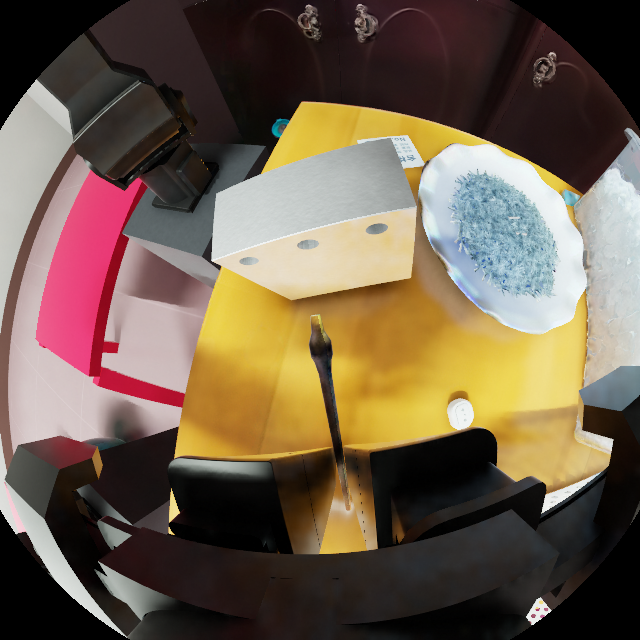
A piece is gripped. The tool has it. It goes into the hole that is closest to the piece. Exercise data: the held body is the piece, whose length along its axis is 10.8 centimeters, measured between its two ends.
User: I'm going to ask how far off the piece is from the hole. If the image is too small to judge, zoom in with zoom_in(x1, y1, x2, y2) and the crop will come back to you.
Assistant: zoom_in(190, 220, 430, 460)
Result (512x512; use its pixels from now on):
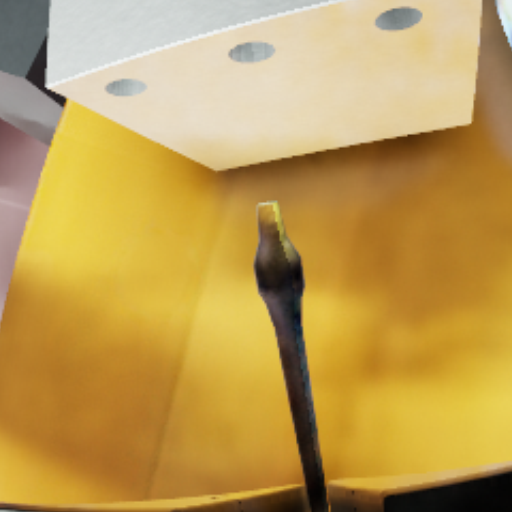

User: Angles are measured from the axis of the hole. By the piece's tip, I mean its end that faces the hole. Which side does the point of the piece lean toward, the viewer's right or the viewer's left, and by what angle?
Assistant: The viewer's left, 3°

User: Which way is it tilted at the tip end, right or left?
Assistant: left

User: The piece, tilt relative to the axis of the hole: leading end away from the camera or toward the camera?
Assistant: Toward

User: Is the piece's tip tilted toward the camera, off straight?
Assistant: Yes.

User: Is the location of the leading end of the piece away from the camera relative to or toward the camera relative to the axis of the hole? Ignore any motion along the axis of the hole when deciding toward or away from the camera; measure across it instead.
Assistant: Toward

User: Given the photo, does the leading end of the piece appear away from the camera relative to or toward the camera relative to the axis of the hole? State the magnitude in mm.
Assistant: 2 mm toward

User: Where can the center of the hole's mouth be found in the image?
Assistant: x=251, y=52

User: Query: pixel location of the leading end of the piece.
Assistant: x=267, y=203

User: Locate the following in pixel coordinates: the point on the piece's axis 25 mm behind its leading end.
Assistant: x=289, y=332

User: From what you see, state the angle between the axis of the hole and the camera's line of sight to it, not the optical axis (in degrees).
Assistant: 63

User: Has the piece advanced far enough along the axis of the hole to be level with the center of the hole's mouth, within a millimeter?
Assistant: No

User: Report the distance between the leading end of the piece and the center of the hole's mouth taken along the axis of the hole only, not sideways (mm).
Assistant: 31

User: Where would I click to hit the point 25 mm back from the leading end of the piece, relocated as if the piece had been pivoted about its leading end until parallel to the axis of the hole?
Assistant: x=282, y=342

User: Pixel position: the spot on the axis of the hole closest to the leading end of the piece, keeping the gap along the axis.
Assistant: x=268, y=205

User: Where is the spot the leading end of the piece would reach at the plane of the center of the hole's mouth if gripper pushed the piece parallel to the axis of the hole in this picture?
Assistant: x=250, y=48
